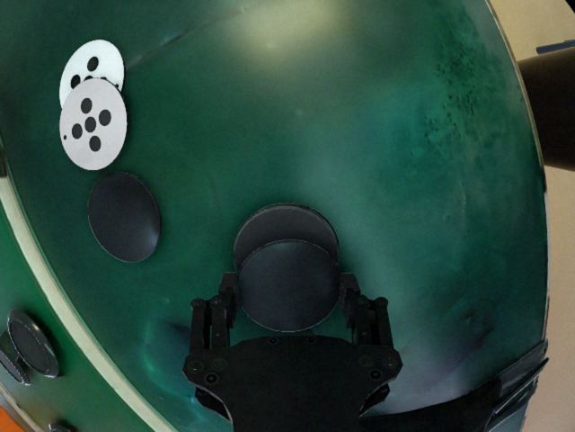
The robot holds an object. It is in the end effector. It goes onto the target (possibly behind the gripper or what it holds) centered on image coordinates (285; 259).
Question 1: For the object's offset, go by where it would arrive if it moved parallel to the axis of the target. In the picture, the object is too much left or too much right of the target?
Too much right

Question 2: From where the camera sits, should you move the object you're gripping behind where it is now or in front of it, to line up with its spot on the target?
In front

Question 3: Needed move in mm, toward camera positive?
16.6 mm

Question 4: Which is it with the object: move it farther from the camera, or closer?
Move it closer to the camera, 16.6 mm.

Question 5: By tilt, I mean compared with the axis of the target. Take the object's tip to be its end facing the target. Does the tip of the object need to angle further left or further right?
Further right

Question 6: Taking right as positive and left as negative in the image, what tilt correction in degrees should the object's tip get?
5.1°

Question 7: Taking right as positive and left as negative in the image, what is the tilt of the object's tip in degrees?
-5.1°
